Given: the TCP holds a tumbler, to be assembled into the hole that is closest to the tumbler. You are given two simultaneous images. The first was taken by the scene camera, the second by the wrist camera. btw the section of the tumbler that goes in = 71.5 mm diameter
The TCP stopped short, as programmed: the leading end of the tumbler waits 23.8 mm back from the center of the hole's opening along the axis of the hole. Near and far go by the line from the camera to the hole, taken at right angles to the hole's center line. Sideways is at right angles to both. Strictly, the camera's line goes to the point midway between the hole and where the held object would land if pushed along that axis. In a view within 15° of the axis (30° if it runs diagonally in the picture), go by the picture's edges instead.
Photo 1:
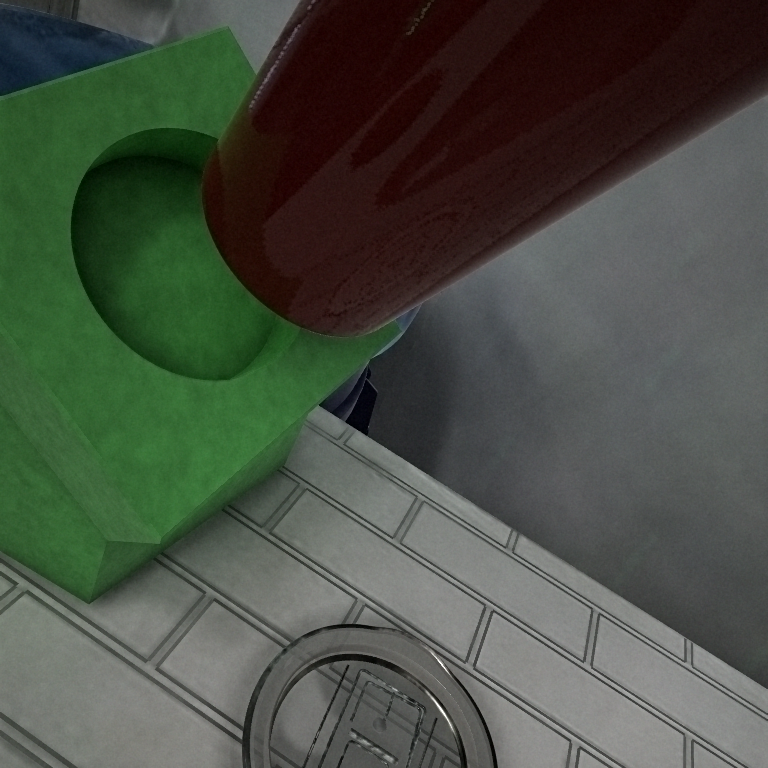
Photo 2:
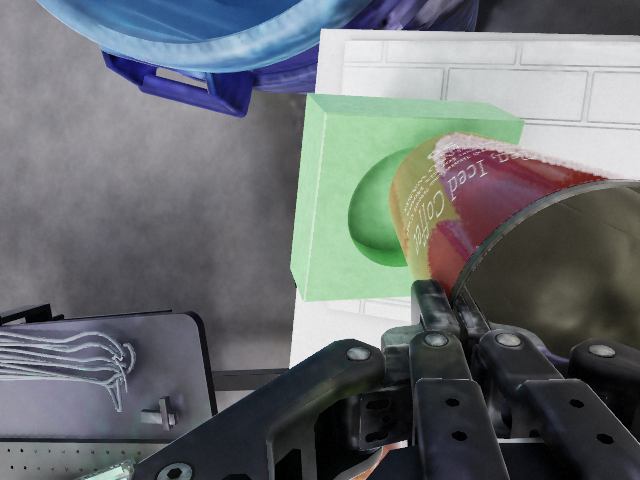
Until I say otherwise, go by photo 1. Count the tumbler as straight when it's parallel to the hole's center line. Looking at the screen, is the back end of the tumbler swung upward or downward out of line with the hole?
upward
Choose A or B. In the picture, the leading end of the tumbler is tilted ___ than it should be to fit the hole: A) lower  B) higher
A
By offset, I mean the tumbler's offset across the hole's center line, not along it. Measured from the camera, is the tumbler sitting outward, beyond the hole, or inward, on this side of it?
Outward
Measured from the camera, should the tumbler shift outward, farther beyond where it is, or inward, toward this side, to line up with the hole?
Inward
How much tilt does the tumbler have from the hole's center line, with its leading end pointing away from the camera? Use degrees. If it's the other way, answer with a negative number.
-8
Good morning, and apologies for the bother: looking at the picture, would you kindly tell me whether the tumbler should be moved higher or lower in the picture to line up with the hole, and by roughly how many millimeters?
Higher, by 9.8 mm
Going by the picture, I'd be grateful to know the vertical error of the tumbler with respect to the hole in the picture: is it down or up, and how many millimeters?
Down, 9.8 mm
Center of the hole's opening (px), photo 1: [205, 253]
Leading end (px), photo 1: [309, 233]
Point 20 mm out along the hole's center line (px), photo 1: [239, 232]
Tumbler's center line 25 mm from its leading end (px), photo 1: [359, 183]
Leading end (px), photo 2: [452, 196]
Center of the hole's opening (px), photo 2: [411, 210]
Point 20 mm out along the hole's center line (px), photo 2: [425, 225]
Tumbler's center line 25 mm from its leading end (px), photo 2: [467, 210]
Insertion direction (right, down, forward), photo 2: [-0.24, -0.47, 0.85]
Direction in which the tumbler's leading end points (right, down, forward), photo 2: [-0.06, -0.34, 0.94]
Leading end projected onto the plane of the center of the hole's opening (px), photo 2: [433, 179]
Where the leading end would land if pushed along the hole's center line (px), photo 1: [267, 256]
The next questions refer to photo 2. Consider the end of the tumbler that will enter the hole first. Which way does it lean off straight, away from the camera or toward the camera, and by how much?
Away from the camera, 14°
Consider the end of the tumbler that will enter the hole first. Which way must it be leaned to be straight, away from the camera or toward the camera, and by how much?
Toward the camera, 14°
